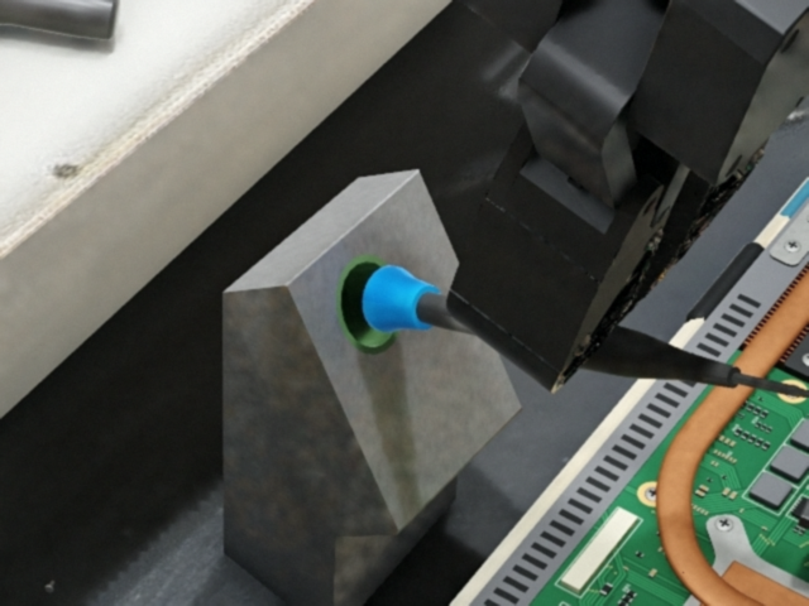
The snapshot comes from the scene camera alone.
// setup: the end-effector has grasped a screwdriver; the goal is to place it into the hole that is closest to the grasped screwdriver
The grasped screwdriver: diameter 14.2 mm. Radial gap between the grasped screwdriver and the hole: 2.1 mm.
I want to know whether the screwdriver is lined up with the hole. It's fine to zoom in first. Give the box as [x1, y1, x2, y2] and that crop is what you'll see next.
[280, 190, 470, 380]
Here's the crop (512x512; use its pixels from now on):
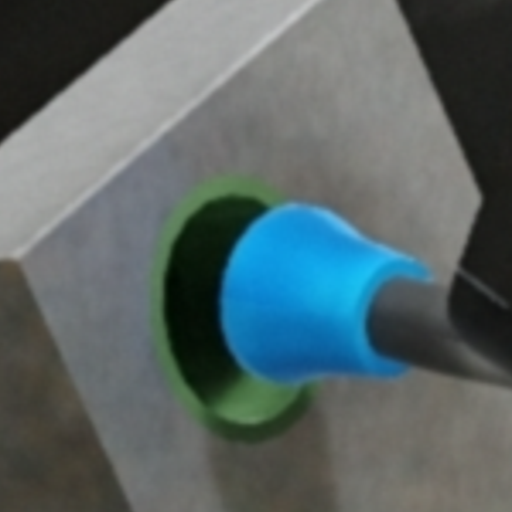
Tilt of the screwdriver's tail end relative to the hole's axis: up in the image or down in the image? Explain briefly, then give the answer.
Leading end at [276, 290]
10 mm back along its center line: [364, 310]
If it were straight, that would be at [369, 280]
The difference has a component of 29.2 px down in the image
At about 12.57 px/mm, that's 29.2 / 12.57 = 2.3 mm
Its tail end leans asin(2.3 / 10) = 13° that way, so its leading end points up in the image
=> Down
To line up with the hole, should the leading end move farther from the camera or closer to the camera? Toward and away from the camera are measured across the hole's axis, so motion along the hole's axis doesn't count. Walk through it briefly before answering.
Leading end at [276, 290], hole at [241, 309]
Gap along the axis ≈ 4.9 mm
Pushed straight in, it lands at [231, 295]
Its miss has a component of 9.2 px closer to the camera
Scale that way ≈ 8.35 px/mm
Offset = 9.2 / 8.35 = 1.1 mm
=> Farther
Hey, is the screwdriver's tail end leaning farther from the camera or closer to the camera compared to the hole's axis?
Closer
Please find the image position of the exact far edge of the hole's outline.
[318, 300]
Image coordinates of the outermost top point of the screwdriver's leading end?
[281, 202]
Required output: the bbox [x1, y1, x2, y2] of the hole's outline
[163, 195, 318, 422]
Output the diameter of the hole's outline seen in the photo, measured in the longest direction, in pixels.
228
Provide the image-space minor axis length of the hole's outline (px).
153
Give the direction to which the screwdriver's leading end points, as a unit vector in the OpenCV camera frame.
[-0.70, -0.16, 0.69]
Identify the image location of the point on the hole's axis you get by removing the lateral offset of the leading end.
[287, 304]
